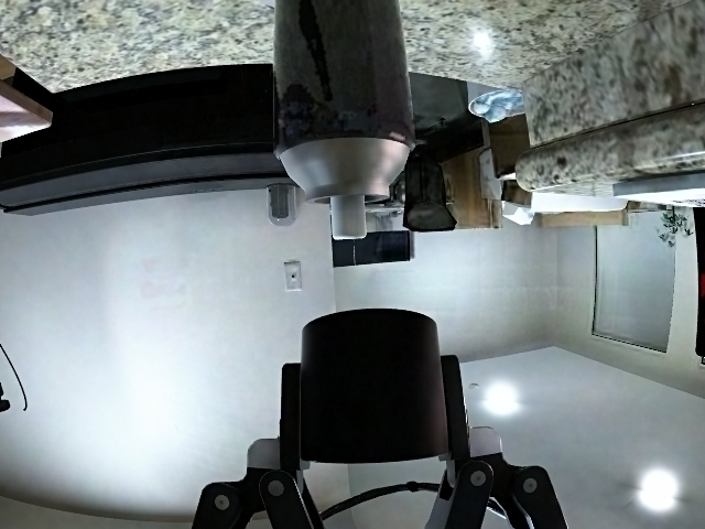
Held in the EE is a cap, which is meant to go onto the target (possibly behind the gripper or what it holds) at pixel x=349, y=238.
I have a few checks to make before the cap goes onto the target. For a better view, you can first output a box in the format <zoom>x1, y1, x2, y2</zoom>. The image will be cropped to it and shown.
<zoom>230, 200, 530, 500</zoom>
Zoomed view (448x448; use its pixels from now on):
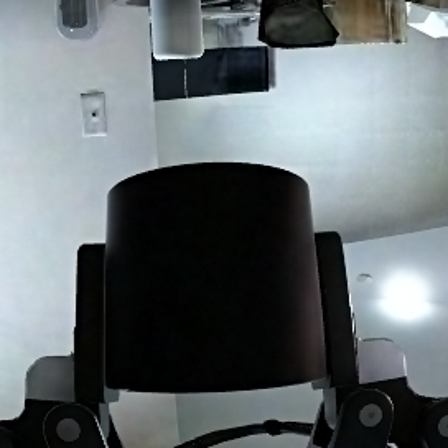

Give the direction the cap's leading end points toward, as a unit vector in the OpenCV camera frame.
[-0.02, -0.87, 0.49]

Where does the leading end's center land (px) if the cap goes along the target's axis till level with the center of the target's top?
(200, 57)

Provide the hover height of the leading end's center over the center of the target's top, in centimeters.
3.61 cm

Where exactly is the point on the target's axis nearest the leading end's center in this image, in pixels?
(187, 205)

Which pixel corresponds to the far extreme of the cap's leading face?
(206, 225)

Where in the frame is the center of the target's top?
(178, 58)

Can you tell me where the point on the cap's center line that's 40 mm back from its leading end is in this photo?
(214, 357)

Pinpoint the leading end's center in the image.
(208, 199)

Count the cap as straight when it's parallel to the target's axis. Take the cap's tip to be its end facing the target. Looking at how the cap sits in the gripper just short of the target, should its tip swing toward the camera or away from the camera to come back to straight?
Its tip should swing 34° toward the camera.

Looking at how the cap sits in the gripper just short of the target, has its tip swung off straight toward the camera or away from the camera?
Its tip has swung 34° away from the camera.

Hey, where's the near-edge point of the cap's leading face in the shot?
(209, 161)

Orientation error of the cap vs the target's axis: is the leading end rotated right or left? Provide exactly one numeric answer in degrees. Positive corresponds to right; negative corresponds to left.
1

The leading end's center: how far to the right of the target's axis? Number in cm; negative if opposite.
0.54

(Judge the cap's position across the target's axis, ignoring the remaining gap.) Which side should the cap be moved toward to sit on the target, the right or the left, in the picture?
left
